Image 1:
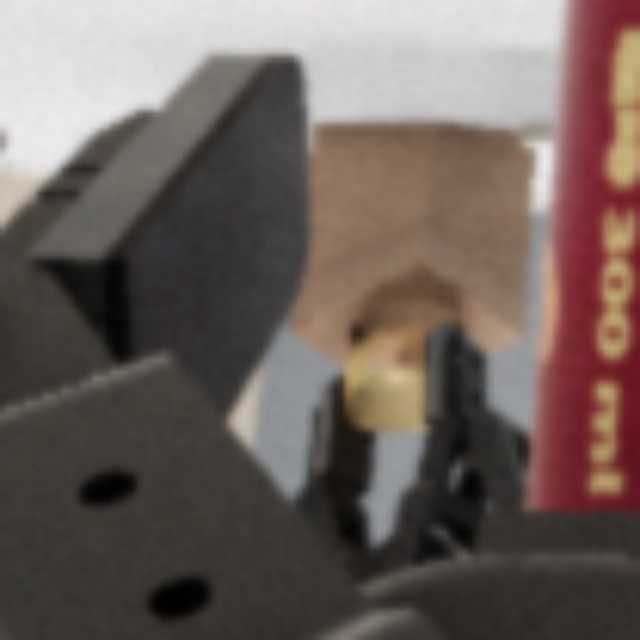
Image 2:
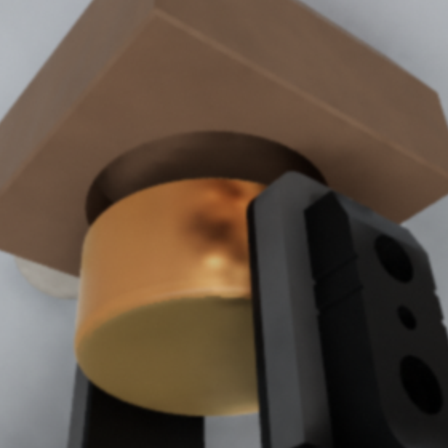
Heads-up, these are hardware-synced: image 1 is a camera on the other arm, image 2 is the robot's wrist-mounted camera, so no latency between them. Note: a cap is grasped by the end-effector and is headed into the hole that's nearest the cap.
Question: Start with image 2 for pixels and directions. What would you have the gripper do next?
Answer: It's lined up and straight, so slide it straight in.

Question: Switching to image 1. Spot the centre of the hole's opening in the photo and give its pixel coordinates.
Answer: [407, 334]

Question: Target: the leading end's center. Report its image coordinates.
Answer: [405, 357]

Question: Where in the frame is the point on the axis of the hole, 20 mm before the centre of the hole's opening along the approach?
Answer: [404, 383]

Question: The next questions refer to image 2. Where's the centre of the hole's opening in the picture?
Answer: [207, 214]

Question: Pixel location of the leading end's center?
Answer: [209, 257]

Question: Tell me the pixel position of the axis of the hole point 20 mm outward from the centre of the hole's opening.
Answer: [211, 319]

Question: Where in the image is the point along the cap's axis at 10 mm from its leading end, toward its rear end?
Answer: [210, 312]

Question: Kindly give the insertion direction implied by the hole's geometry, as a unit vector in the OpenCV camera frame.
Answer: [0.00, -0.77, 0.64]

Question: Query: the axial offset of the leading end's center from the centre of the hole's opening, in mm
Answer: 9

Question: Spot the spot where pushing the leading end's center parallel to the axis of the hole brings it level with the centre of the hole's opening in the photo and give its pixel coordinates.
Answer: [207, 213]

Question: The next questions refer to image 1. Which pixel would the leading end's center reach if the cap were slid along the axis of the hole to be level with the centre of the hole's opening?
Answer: [407, 335]
